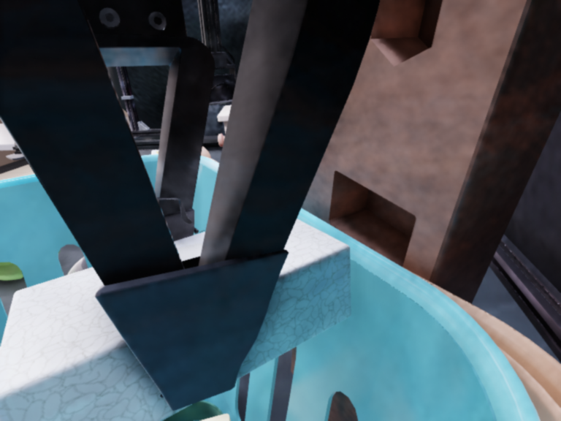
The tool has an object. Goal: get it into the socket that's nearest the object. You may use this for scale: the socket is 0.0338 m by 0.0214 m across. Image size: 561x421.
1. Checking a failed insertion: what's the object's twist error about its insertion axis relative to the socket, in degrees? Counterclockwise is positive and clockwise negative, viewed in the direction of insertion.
12.3°
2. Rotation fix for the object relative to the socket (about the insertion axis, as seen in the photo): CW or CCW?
CW
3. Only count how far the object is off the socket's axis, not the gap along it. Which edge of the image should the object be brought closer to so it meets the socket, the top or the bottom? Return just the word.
top
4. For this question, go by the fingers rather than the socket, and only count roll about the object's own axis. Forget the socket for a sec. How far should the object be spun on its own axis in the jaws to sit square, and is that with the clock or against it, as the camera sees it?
9.4 degrees against the clock
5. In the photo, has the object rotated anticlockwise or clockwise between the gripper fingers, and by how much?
It has rotated 9.4° clockwise between the fingers.
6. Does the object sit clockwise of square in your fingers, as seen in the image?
Yes
